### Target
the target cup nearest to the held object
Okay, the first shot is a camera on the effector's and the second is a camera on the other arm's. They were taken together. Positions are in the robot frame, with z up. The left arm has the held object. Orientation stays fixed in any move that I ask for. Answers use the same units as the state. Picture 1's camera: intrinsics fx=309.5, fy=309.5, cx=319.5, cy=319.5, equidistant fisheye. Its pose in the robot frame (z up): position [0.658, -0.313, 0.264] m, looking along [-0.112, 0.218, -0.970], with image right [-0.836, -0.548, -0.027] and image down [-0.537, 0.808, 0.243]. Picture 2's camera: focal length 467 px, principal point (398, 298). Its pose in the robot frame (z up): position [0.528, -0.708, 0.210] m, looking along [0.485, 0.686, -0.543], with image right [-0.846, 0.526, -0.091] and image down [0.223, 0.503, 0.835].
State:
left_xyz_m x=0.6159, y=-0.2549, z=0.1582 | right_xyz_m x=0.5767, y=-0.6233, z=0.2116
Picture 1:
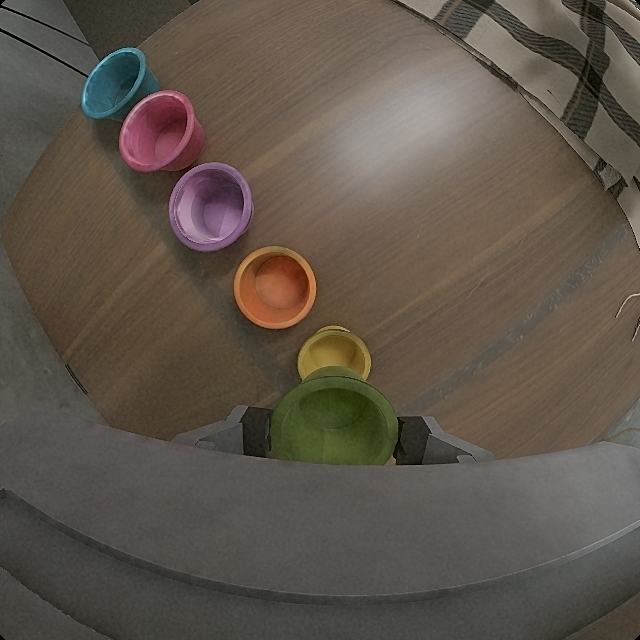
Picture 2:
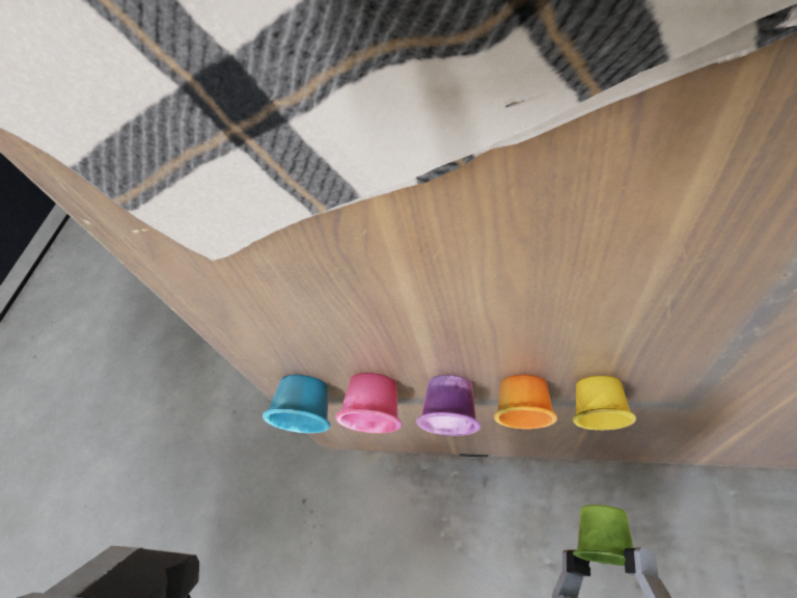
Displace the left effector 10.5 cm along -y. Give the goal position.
x=0.6159, y=-0.3599, z=0.1582

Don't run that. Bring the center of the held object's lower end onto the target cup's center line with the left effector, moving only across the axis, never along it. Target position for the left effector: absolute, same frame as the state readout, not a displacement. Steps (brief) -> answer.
Now at x=0.6159, y=-0.2549, z=0.1582
Move by x=-0.0093, y=0.0115, z=0.0000
x: 0.6159 - 0.0093 = 0.6066
y: -0.2549 + 0.0115 = -0.2434
z: 0.1582 + 0.0000 = 0.1582
Answer: x=0.6066, y=-0.2434, z=0.1582
